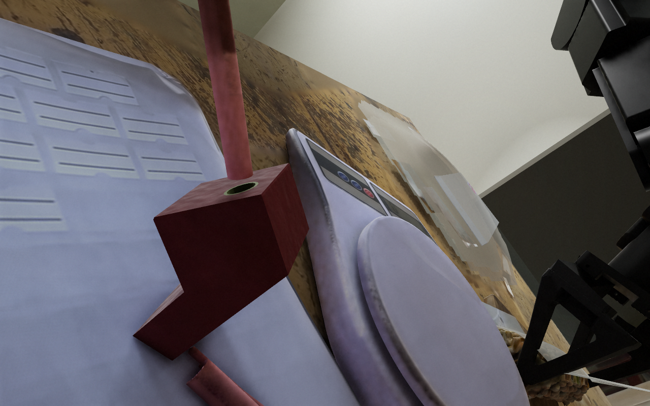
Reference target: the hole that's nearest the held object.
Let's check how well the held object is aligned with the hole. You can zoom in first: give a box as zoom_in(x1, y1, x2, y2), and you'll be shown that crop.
zoom_in(140, 60, 310, 230)
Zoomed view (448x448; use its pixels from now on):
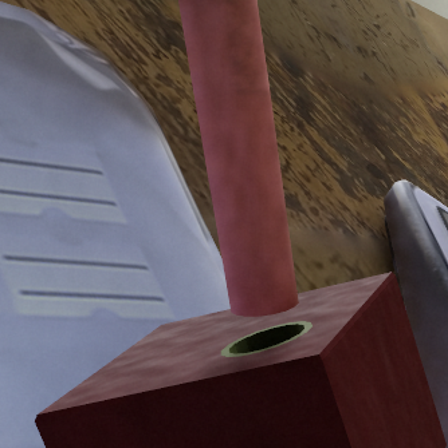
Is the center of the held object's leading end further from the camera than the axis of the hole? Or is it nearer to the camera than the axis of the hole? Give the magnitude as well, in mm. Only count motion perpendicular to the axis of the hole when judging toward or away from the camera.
Nearer, 3.1 mm
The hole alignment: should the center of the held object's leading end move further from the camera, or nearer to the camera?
Further
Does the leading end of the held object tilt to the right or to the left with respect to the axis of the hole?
Left
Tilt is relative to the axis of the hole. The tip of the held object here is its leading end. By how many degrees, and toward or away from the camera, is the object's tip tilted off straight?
6 degrees, away from the camera.
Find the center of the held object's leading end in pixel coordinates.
(266, 315)
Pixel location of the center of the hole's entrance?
(266, 338)
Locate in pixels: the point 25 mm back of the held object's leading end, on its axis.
(226, 58)
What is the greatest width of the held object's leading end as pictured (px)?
68 px
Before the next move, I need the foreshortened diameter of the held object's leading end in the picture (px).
19 px
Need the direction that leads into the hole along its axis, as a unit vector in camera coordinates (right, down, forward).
[0.26, 0.92, 0.31]
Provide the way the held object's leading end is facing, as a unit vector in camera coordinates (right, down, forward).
[0.07, 0.93, 0.36]
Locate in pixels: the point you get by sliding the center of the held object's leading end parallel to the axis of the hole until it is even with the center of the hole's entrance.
(275, 342)
